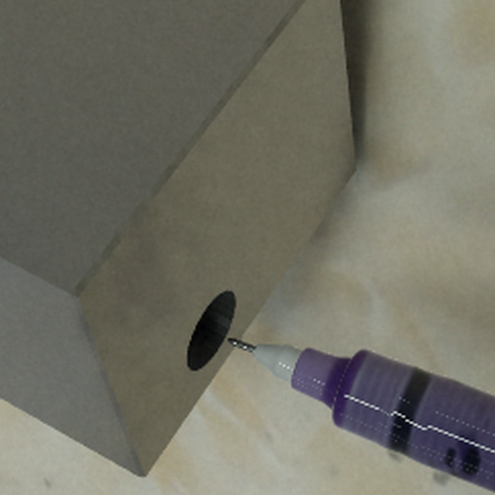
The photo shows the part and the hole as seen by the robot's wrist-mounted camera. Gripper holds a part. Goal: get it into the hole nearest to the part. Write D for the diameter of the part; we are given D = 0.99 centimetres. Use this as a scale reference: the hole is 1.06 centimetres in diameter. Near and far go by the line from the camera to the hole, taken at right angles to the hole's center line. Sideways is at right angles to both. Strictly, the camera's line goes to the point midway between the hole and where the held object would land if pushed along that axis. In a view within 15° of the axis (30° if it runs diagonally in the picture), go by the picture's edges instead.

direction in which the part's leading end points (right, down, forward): [-0.92, -0.30, 0.26]
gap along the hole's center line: 5.5 mm
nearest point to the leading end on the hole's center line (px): [250, 350]
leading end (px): [228, 339]
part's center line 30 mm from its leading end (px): [475, 436]
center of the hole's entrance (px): [211, 330]

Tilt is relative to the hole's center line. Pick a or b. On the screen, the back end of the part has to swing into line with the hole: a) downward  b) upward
a

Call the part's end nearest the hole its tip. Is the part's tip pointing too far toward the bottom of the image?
Yes

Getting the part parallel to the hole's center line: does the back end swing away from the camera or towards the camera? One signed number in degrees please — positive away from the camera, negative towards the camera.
-6

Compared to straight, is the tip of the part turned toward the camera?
Yes

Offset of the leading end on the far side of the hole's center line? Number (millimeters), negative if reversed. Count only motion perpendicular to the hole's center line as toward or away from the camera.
-8.4
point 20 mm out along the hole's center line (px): [355, 404]
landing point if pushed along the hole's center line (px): [188, 319]
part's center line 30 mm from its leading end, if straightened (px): [461, 459]
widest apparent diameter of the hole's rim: 88 px
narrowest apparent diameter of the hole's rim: 31 px
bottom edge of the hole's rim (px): [191, 370]
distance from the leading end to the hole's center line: 8.4 mm
